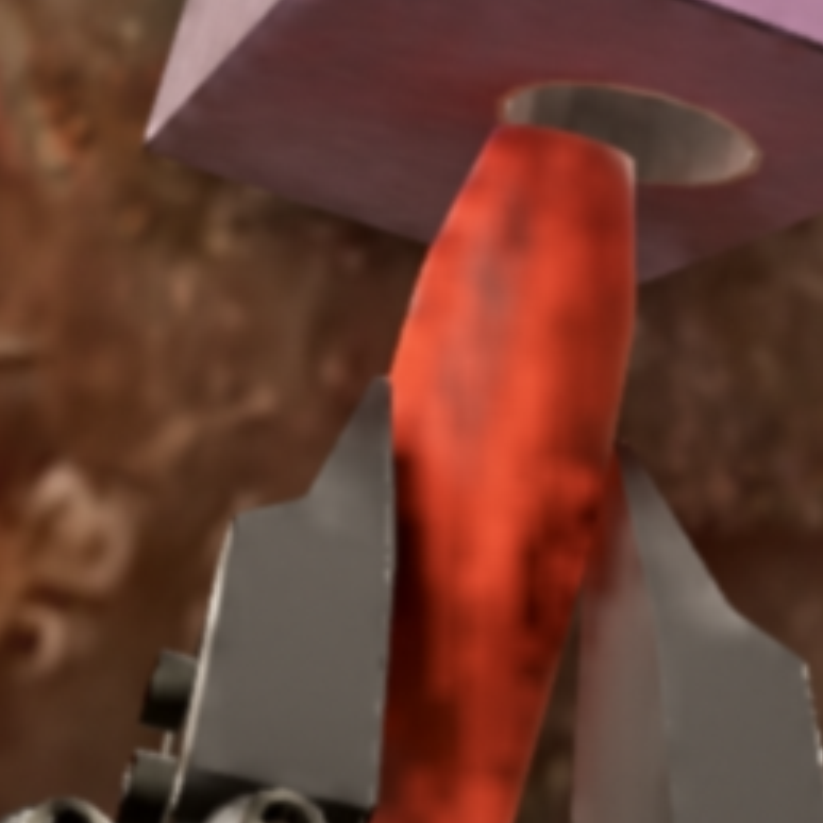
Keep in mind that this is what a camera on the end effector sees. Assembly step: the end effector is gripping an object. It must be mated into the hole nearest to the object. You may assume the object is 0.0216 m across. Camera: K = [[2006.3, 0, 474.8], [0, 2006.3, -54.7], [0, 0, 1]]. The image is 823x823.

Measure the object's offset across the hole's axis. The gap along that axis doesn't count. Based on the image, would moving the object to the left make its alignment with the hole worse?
Yes
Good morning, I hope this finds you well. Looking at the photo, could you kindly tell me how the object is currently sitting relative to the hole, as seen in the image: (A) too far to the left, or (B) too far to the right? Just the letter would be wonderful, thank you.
A
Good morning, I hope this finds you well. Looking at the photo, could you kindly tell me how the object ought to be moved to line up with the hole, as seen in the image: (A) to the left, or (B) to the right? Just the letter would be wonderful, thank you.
B
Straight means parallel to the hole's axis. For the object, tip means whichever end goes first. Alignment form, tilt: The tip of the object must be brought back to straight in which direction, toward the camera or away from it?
The tip must be brought back 6° away from the camera.
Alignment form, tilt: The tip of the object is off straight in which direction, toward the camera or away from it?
The tip is off straight by 6° toward the camera.
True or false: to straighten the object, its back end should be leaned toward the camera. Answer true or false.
true
